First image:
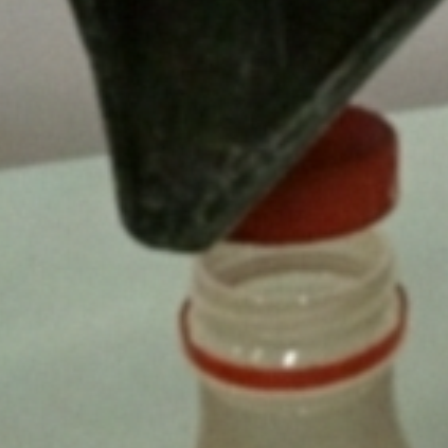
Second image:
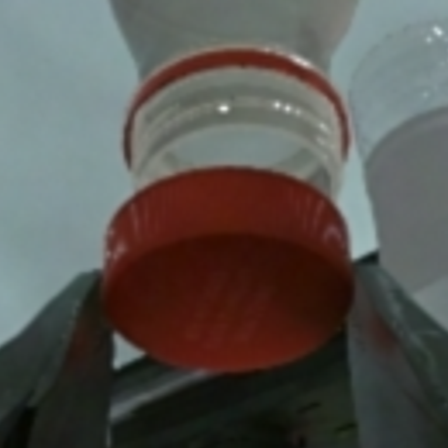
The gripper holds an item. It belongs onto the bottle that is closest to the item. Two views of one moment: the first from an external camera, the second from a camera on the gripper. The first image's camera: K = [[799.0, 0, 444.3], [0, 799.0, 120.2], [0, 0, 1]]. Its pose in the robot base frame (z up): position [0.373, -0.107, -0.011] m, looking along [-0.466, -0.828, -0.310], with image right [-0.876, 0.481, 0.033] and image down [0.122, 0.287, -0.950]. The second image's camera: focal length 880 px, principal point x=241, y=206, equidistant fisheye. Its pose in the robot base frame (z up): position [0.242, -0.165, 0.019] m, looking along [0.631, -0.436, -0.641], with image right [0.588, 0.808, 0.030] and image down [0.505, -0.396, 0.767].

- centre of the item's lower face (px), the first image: x=284, y=193
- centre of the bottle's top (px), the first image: x=294, y=249
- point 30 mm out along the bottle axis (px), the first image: x=290, y=84
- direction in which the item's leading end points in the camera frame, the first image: [-0.05, 0.95, 0.32]
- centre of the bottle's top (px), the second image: x=238, y=196
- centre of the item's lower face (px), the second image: x=227, y=250
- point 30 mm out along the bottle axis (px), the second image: x=243, y=351
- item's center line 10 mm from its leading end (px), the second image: x=228, y=300
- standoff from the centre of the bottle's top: 10 mm
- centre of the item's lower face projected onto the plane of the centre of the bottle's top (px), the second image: x=226, y=205
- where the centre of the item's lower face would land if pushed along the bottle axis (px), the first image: x=286, y=243
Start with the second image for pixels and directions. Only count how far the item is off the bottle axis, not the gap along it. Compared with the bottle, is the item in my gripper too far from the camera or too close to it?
It's too far from the camera.
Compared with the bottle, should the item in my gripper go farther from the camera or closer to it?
It should go closer to the camera.
